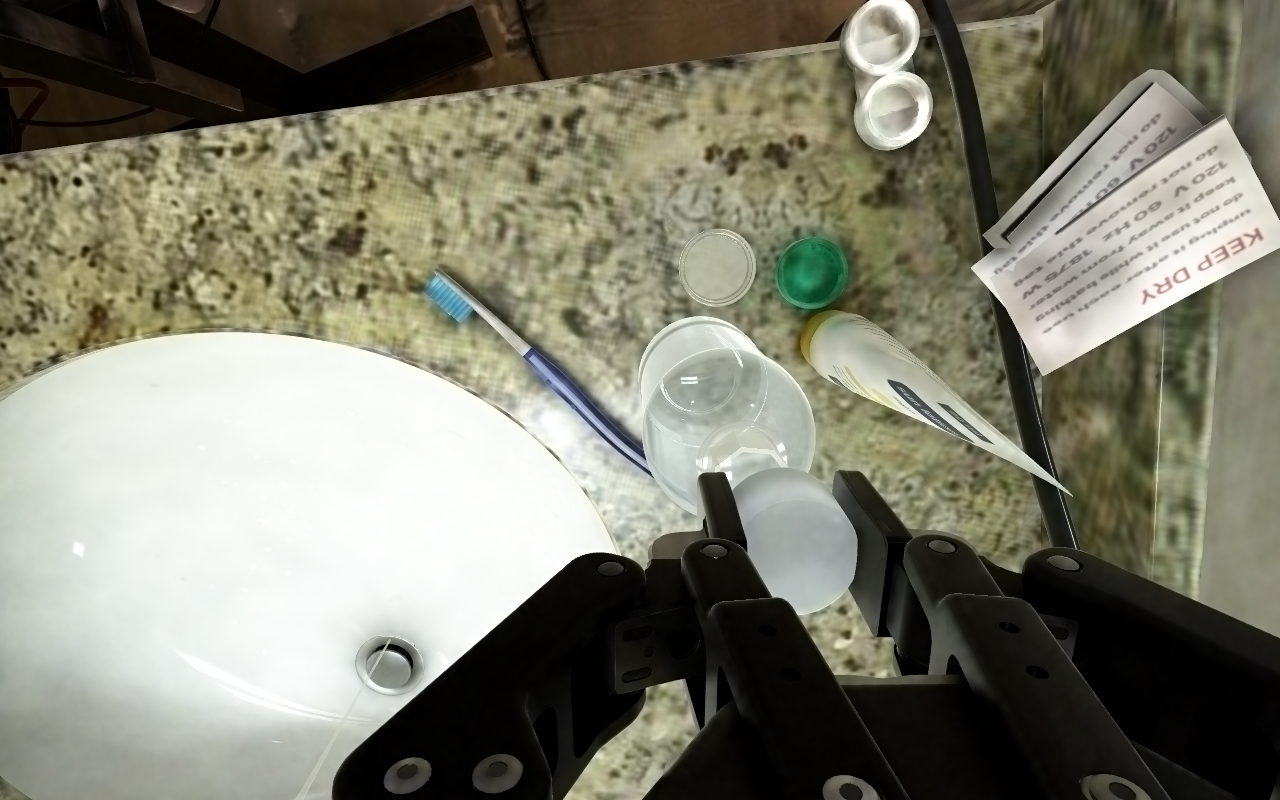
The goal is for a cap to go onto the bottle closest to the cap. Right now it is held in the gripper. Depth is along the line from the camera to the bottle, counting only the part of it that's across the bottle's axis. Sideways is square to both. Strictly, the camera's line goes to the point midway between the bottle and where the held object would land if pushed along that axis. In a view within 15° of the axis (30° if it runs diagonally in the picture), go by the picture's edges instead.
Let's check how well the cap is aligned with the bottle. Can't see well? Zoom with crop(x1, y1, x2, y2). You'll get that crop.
crop(640, 400, 880, 640)
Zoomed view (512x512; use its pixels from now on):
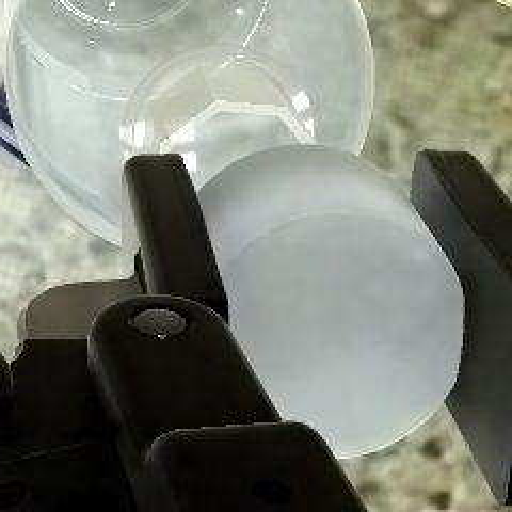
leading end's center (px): (295, 263)
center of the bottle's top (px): (239, 183)
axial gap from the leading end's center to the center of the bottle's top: 28.1 mm
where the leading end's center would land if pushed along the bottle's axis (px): (253, 175)
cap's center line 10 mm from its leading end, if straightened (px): (314, 301)
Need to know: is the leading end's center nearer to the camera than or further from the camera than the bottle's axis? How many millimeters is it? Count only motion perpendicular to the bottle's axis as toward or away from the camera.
0.2 mm nearer
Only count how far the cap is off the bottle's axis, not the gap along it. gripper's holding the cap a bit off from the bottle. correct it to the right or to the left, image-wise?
to the left
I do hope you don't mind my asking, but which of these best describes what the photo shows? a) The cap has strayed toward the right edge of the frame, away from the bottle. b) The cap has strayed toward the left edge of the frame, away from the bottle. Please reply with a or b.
a
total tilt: 1°
